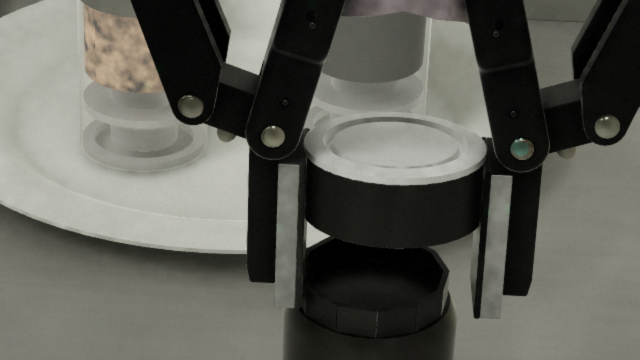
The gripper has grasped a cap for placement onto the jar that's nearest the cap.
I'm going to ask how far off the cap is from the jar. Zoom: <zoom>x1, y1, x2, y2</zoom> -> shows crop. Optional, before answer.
<zoom>180, 30, 510, 360</zoom>
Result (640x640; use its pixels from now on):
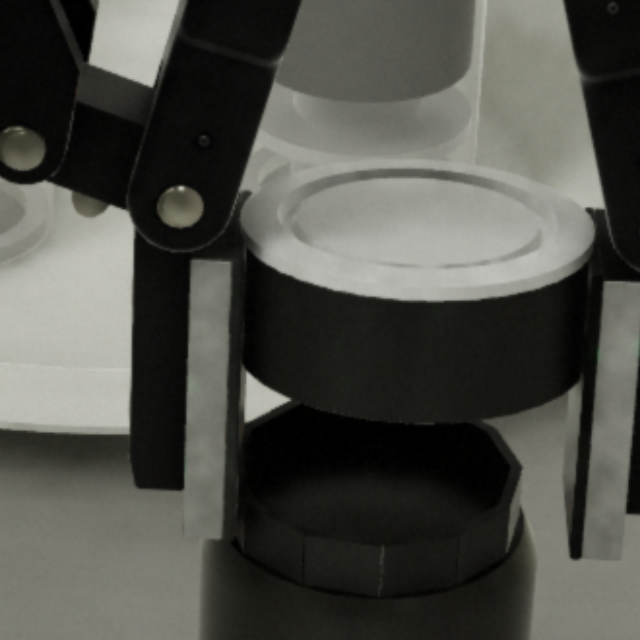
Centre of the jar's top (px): (373, 465)
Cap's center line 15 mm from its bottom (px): (416, 232)
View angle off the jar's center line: 58°
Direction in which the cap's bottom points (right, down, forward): [-0.03, 0.93, 0.38]
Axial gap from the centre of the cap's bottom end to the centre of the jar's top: 15.9 mm
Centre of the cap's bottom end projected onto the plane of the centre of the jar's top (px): (403, 466)
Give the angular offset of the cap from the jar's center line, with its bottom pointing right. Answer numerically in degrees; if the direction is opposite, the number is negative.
1
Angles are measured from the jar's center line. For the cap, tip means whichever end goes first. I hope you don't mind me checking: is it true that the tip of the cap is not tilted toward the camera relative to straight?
No
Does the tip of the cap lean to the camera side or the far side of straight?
It leans to the camera side, by 6°.
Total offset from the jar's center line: 3.6 mm
